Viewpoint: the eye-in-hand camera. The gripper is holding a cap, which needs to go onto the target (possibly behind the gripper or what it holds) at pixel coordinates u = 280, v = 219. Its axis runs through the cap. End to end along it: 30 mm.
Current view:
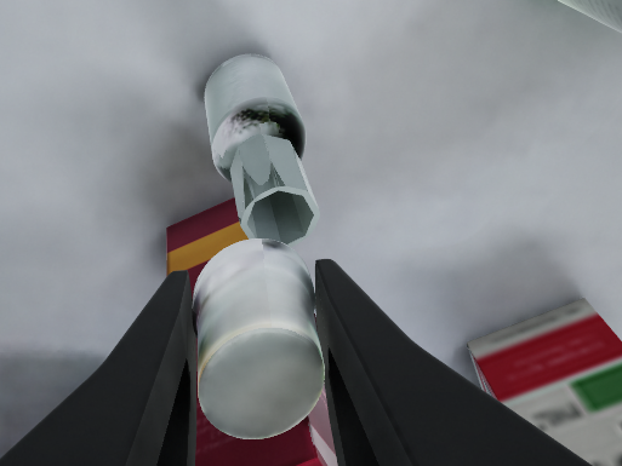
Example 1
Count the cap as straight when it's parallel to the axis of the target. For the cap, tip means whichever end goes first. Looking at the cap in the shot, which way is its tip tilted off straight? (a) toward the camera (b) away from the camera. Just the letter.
b
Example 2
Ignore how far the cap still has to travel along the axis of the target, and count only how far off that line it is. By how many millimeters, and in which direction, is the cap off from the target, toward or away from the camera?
2 mm toward the camera
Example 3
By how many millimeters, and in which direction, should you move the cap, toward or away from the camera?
2 mm away from the camera
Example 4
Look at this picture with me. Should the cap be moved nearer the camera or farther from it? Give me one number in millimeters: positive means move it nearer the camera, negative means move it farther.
-2 mm
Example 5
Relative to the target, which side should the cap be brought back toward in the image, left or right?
Right
